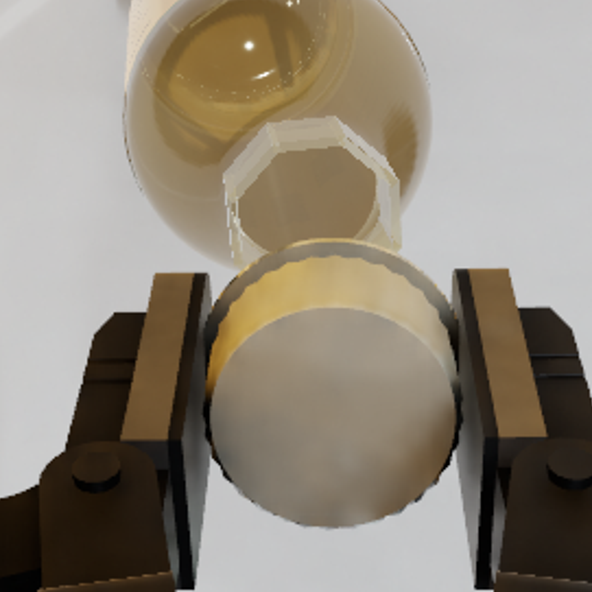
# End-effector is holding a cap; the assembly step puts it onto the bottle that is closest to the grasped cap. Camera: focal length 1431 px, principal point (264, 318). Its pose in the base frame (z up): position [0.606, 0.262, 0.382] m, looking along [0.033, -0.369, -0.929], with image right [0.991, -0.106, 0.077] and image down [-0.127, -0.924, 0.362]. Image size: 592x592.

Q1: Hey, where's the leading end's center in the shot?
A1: (331, 363)

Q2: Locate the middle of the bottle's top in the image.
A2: (315, 222)

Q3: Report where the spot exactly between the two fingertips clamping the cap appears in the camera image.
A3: (331, 357)

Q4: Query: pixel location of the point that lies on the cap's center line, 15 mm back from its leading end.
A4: (332, 416)

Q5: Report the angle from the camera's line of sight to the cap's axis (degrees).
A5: 24 degrees

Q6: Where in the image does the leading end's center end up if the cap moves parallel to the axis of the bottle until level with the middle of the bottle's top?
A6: (304, 277)

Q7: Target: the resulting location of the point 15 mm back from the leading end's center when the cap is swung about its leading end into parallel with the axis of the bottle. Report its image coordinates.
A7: (347, 414)

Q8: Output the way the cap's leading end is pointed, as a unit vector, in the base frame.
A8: [0.12, 0.01, -0.99]

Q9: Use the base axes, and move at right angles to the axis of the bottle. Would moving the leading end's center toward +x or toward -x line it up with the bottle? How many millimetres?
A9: +x, 2.3 mm

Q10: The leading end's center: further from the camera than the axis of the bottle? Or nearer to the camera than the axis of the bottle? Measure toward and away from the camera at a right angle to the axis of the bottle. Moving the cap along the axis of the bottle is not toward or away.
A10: Further

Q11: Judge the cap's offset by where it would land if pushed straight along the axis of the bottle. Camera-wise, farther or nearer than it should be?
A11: Farther

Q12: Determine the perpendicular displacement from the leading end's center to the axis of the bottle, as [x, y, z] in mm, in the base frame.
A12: [2.3, 8.0, 0.0]

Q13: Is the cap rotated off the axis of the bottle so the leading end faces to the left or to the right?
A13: Right

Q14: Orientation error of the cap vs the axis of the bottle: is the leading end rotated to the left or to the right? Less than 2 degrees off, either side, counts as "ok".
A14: Right
